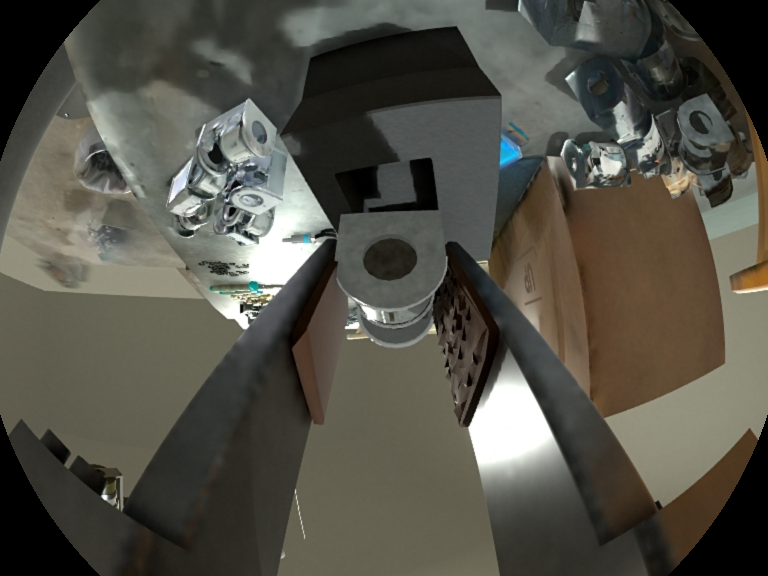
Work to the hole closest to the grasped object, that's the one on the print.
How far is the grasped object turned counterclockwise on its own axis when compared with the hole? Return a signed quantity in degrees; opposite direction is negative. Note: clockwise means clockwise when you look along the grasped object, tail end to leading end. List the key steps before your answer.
Across its leading end, its midline runs from [352, 250] to [435, 247]
Matched to the hole, that would run from [353, 253] to [435, 243]
So it's rolled about 9° clockwise
Answer: -9
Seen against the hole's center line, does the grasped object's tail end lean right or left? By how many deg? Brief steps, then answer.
Leading end at [393, 248]
20 mm back along its center line: [393, 303]
If it were straight, that would be at [392, 303]
The difference has a component of 1.4 px right
At about 3.35 px/mm, that's 1.4 / 3.35 = 0.4 mm
Its tail end leans asin(0.4 / 20) = 1° that way, so its leading end points left
Answer: Right, 1 degree
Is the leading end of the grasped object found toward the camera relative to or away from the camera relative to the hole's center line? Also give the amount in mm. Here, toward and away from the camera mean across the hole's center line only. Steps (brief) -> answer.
Leading end at [393, 248], hole at [394, 206]
Gap along the axis ≈ 19.5 mm
Pushed straight in, it lands at [394, 207]
Its miss has a component of 0.5 px away from the camera
Scale that way ≈ 1.85 px/mm
Offset = 0.5 / 1.85 = 0.3 mm
Answer: Away, 0.3 mm
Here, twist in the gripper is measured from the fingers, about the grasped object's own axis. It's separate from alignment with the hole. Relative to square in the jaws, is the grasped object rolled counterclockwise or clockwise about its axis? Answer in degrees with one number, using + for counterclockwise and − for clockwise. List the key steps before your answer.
Across its leading end, its midline runs from [352, 250] to [435, 247]
Square in the fingers, that would run from [351, 248] to [435, 249]
So it's rolled about 5° counterclockwise
Answer: 5
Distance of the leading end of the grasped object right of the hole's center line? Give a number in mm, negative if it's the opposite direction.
0.2
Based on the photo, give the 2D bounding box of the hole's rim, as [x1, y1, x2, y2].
[333, 157, 442, 243]
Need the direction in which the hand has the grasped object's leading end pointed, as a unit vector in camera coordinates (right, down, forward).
[0.02, -0.89, 0.45]
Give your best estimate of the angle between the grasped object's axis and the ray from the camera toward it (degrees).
55 degrees
